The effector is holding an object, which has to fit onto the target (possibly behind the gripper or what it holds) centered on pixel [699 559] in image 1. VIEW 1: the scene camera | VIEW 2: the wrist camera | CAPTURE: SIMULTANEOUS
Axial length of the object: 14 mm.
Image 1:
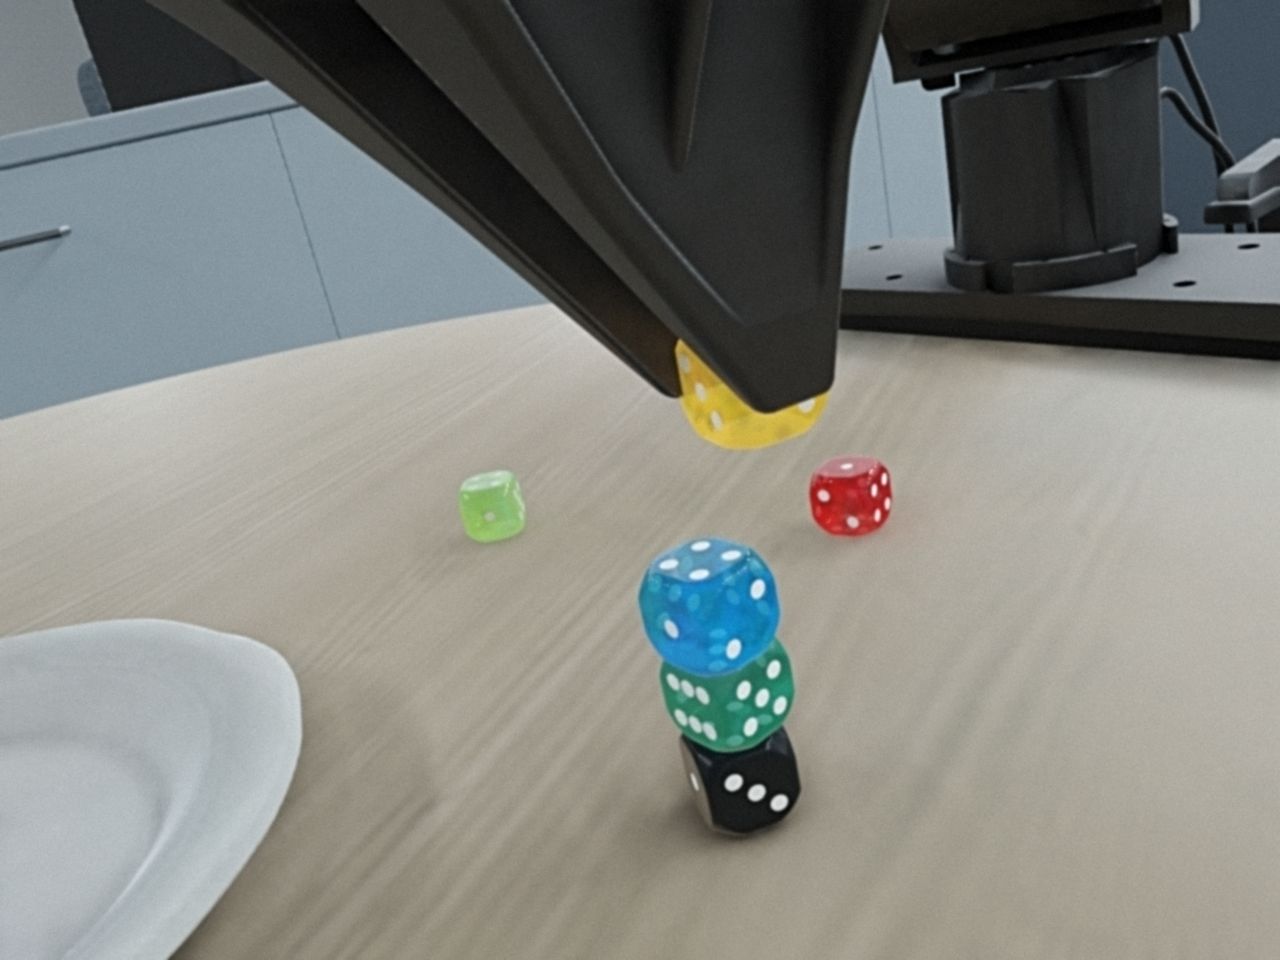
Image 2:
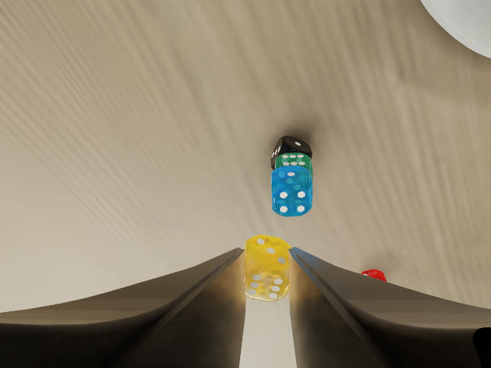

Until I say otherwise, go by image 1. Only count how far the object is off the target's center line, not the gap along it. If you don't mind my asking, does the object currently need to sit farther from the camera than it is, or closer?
farther

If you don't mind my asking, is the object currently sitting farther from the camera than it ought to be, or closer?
closer

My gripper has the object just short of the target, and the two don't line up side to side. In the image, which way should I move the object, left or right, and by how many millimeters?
Left, 10 mm

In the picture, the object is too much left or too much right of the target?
Too much right
